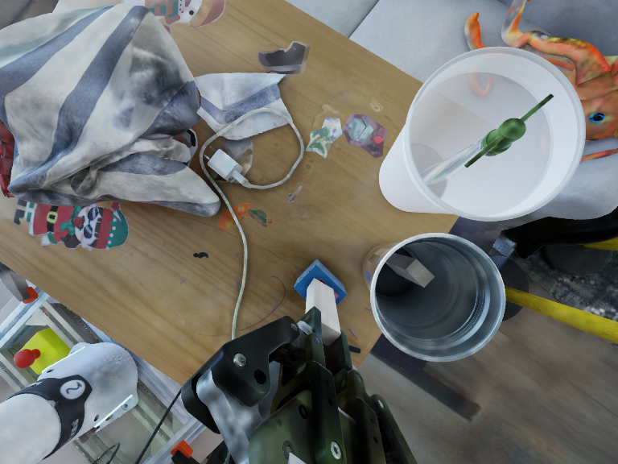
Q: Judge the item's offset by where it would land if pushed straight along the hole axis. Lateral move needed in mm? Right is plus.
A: 4.3 mm

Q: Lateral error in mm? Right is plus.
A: -4.3 mm

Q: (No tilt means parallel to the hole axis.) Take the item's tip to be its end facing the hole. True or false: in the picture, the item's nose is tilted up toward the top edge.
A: True

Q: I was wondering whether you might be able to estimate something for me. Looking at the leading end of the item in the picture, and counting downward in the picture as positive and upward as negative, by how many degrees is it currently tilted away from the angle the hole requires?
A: -12°

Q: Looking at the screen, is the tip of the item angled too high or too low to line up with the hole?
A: Too high

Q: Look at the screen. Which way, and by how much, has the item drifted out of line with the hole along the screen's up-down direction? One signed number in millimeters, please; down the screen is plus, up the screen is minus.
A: -5.2 mm

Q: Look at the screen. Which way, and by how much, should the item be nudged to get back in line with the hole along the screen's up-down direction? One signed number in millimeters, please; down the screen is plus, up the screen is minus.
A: +5.2 mm

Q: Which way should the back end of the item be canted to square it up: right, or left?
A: It should be canted left.

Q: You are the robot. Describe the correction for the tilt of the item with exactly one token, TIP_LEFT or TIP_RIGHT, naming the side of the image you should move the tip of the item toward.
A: TIP_RIGHT

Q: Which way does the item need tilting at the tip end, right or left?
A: Right

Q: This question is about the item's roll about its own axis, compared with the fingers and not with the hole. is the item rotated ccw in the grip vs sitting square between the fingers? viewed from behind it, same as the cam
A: yes

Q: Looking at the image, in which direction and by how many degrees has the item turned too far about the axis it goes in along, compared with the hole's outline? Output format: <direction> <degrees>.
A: counterclockwise 12

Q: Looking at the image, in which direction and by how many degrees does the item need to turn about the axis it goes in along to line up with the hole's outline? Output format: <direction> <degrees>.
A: clockwise 12

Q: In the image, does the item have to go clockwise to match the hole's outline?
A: Yes.
